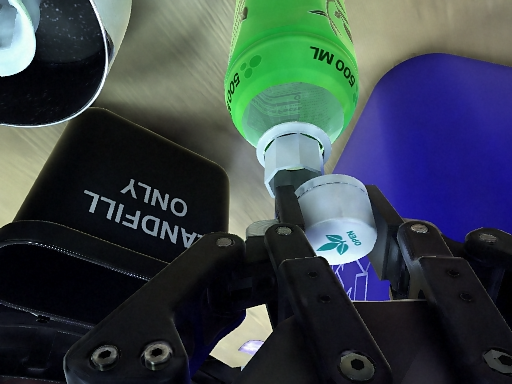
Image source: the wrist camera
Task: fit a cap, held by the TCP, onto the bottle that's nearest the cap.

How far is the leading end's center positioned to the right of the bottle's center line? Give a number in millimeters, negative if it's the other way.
12.6
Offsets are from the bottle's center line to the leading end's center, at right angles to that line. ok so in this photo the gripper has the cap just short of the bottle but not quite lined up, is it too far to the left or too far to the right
too far to the right
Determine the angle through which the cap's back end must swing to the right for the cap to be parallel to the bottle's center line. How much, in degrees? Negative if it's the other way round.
-3
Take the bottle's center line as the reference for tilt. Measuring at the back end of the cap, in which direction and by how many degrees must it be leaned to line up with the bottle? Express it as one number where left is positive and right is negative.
+3°
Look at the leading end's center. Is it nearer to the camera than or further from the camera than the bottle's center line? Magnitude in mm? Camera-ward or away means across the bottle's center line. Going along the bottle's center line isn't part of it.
Further, 2.6 mm
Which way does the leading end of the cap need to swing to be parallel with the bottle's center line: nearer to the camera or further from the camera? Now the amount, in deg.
Nearer, 1°
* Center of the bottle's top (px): (295, 184)
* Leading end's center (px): (328, 199)
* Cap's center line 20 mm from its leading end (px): (336, 242)
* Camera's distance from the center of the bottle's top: 16.7 cm
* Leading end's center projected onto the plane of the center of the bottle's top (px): (327, 186)
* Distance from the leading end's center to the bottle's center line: 12.8 mm
